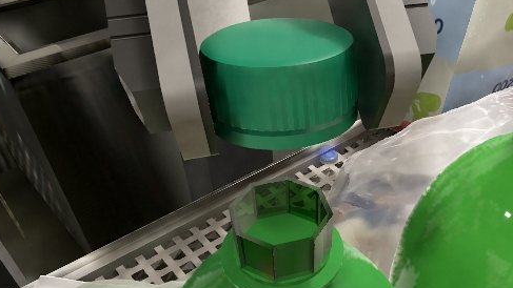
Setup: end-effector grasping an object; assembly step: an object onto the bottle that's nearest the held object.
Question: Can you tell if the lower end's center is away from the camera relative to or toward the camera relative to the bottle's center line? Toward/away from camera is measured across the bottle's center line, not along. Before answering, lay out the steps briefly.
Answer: Lower end at [284, 114], bottle at [281, 210]
Gap along the axis ≈ 26.6 mm
Pushed straight on, it lands at [288, 203]
Its miss has a component of 6.7 px away from the camera
Scale that way ≈ 2.79 px/mm
Offset = 6.7 / 2.79 = 2.4 mm
Answer: away
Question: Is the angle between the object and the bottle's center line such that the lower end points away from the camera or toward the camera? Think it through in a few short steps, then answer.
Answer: If it were straight, the object would be seen about 56° from end-on
It's seen about 65° from end-on
Its top leans 65 - 56 = 9° away from the camera, so its lower end points toward the camera
Answer: toward
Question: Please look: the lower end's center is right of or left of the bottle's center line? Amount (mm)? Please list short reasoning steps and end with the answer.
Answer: Lower end at [284, 114], bottle at [281, 210]
Gap along the axis ≈ 26.6 mm
Pushed straight on, it lands at [288, 203]
Its miss has a component of 7.4 px right
Scale that way ≈ 4.01 px/mm
Offset = 7.4 / 4.01 = 1.8 mm
Answer: right, 1.8 mm
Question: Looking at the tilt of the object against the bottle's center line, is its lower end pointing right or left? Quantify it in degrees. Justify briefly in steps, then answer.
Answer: Lower end at [284, 114]
10 mm back along its center line: [280, 69]
If it were straight, that would be at [283, 72]
The difference has a component of 2.5 px left
At about 5.0 px/mm, that's 2.5 / 5.0 = 0.5 mm
Its top leans asin(0.5 / 10) = 3° that way, so its lower end points right
Answer: right, 3°
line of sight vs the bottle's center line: 45°
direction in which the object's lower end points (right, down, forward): [0.02, 0.80, 0.60]
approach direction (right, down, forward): [-0.05, 0.70, 0.71]
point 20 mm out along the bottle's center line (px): [277, 146]
